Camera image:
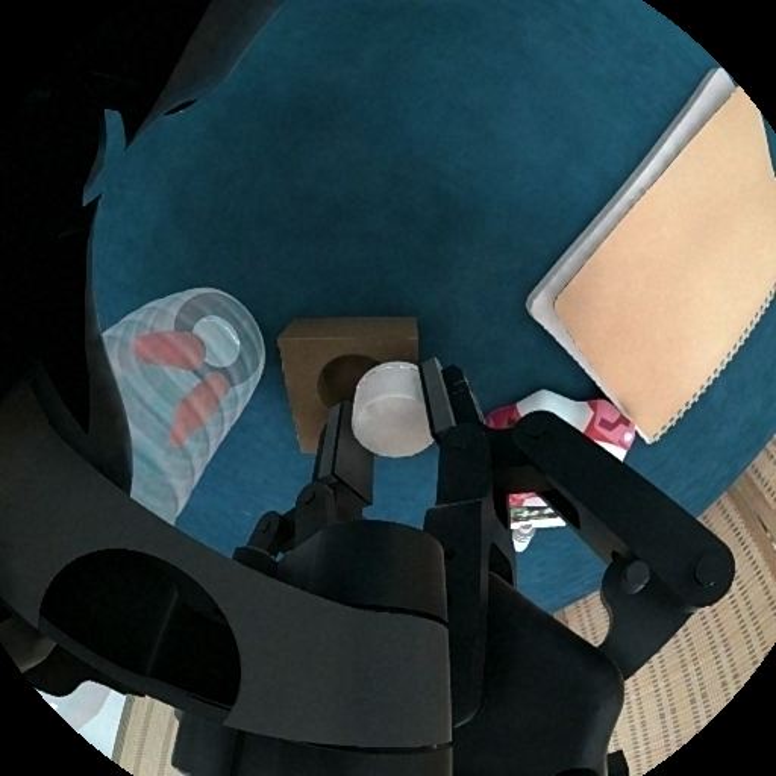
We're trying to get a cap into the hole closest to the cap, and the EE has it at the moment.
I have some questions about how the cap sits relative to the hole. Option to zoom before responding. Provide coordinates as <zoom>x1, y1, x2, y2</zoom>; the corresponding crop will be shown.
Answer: <zoom>230, 250, 510, 530</zoom>
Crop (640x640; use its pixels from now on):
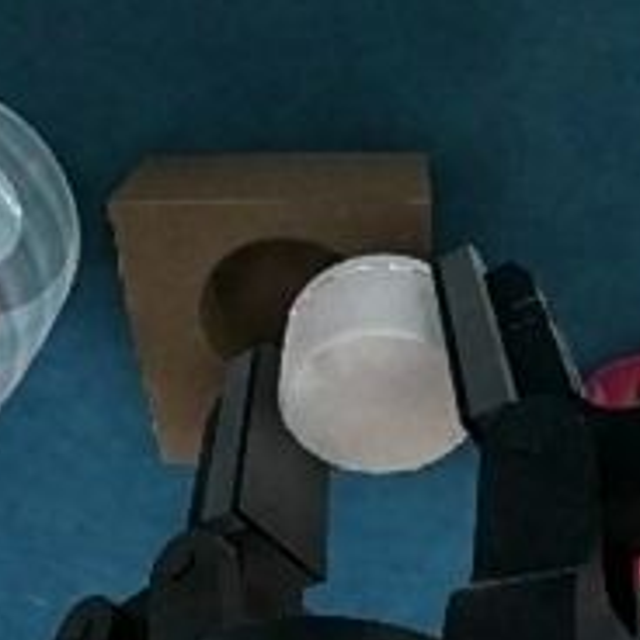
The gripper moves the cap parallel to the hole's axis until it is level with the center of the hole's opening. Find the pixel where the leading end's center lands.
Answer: (380, 313)
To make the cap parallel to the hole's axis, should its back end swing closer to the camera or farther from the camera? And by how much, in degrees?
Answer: 5° closer
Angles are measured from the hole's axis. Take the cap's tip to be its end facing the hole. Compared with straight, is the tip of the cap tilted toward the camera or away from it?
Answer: The tip is tilted 5° toward the camera.
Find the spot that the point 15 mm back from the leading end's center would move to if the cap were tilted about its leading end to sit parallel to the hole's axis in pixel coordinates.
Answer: (377, 382)
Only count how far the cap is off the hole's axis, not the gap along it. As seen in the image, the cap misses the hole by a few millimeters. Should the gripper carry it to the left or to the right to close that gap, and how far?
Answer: To the left, 16.8 mm
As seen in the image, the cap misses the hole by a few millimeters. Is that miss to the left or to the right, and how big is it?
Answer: To the right, 16.8 mm
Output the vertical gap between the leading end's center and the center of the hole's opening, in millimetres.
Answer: 5.7
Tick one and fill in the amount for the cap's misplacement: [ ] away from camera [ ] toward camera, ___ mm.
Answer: Toward camera, 3.8 mm
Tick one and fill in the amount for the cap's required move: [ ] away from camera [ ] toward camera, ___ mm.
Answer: Away from camera, 3.8 mm
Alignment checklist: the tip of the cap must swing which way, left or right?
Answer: right
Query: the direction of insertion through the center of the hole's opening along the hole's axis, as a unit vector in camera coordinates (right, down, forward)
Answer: [0.04, -0.53, 0.85]
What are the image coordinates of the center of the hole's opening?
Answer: (287, 317)
